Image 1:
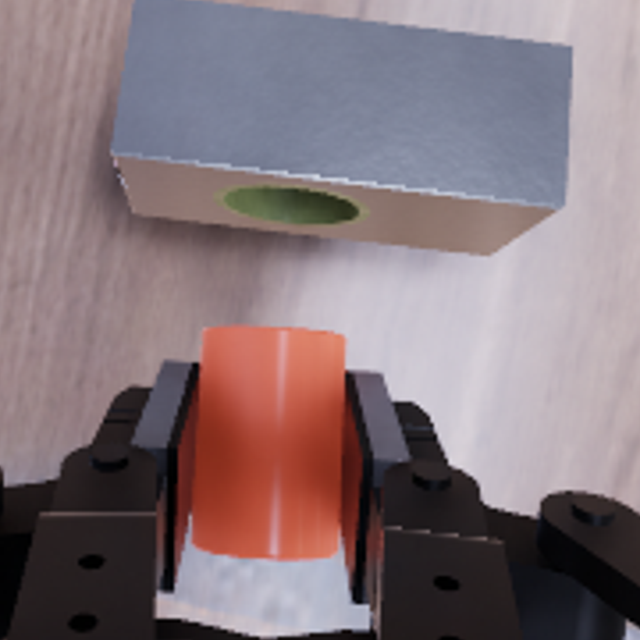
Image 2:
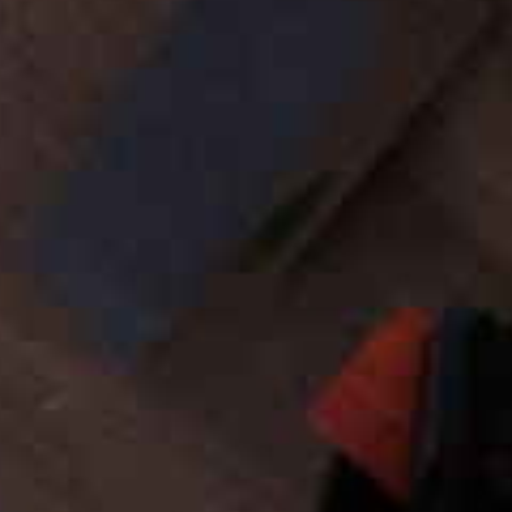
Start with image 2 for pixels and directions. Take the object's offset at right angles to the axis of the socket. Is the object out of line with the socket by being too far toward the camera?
Yes

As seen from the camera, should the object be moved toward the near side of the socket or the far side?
far

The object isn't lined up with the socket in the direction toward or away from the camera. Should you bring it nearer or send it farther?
Farther

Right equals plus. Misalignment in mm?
-8.3 mm

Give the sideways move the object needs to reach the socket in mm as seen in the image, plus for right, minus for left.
+8.3 mm

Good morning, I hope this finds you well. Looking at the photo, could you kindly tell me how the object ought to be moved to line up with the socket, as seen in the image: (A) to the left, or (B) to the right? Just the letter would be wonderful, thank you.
B

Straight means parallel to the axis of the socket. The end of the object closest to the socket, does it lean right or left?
It leans left.

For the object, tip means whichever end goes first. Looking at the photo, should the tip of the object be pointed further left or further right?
It should be pointed further right.

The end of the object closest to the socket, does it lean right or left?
It leans left.
